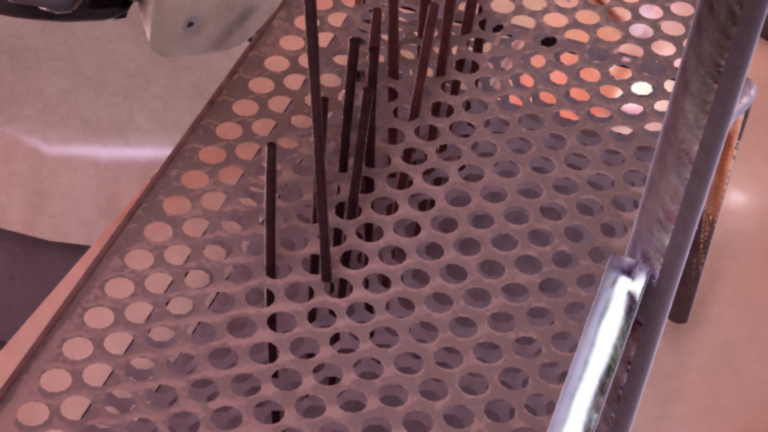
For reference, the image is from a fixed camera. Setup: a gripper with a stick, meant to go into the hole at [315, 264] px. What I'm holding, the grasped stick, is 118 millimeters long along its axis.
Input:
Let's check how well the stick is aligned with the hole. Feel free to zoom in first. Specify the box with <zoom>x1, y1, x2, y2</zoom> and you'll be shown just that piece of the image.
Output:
<zoom>260, 170, 430, 340</zoom>
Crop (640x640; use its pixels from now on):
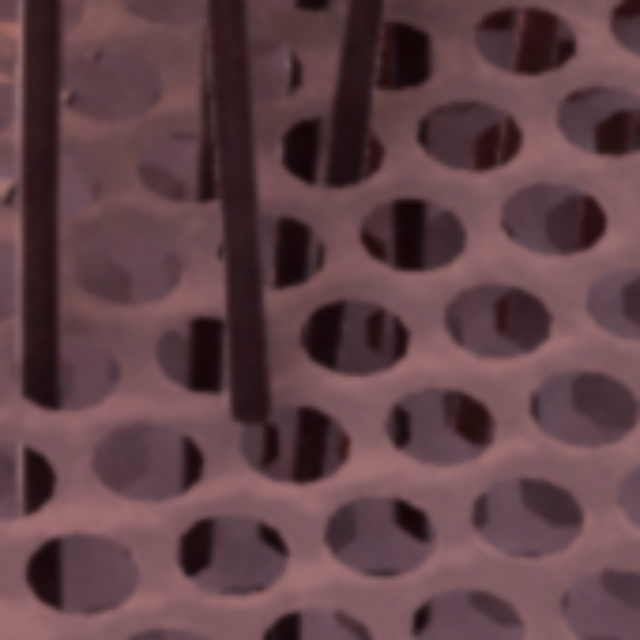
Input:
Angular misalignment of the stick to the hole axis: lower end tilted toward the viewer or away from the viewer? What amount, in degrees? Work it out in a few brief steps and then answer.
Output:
If it were straight, the stick would be seen about 45° from end-on
It's seen about 50° from end-on
Its upper end leans 50 - 45 = 5° away from the viewer, so its lower end points toward the viewer
So: Toward, 5°
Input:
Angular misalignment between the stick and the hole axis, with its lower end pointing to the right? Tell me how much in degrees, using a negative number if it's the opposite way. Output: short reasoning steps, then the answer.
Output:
Lower end at x=251, y=410
30 mm back along its center line: x=231, y=78
If it were straight, that would be at x=268, y=102
The difference has a component of 38.2 px to the left
At about 14.41 px/mm, that's 38.2 / 14.41 = 2.7 mm
Its upper end leans asin(2.7 / 30) = 5° that way, so its lower end points to the right
So: 5
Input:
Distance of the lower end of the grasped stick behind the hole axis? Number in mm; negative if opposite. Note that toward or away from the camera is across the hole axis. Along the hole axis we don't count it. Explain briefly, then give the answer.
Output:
Lower end at x=251, y=410, hole at x=210, y=355
Gap along the axis ≈ 0.3 mm
Pushed straight in, it lands at x=251, y=413
Its miss has a component of 55.8 px toward the viewer
Scale that way ≈ 9.64 px/mm
Offset = 55.8 / 9.64 = 5.8 mm
So: -5.8
